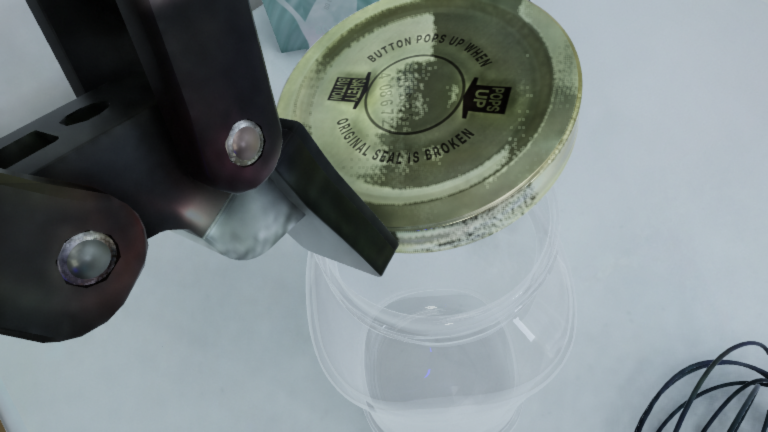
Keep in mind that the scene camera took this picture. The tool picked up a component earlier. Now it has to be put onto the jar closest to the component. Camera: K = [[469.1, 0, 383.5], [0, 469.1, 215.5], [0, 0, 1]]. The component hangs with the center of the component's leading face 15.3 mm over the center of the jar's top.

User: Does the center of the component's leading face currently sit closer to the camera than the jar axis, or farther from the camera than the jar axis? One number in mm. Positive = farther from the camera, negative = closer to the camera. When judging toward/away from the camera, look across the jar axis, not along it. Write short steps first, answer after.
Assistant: Leading end at (424, 122), jar at (430, 205)
Gap along the axis ≈ 15.3 mm
Pushed straight on, it lands at (426, 163)
Its miss has a component of 42.1 px farther from the camera
Scale that way ≈ 3.28 px/mm
Offset = 42.1 / 3.28 = 12.8 mm
=> 12.8
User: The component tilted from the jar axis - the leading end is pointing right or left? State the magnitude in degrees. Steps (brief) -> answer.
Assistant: Leading end at (424, 122)
10 mm back along its center line: (414, 92)
If it were straight, that would be at (422, 89)
The difference has a component of 7.5 px left
At about 4.76 px/mm, that's 7.5 / 4.76 = 1.6 mm
Its top leans asin(1.6 / 10) = 9° that way, so its leading end points right
=> 9 degrees right
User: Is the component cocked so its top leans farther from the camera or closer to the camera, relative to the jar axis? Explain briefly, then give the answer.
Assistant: If it were straight, the component would be seen about 43° from end-on
It's seen about 40° from end-on
Its top leans 43 - 40 = 3° closer to the camera, so its leading end points farther from the camera
=> closer
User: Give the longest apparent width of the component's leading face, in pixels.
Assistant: 293
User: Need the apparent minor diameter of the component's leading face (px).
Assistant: 226
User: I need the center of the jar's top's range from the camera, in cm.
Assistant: 11.4 cm
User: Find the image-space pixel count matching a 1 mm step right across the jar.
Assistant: 4.2
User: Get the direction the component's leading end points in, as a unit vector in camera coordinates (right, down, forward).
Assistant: [0.27, 0.46, 0.85]
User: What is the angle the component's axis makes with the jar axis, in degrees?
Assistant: 10
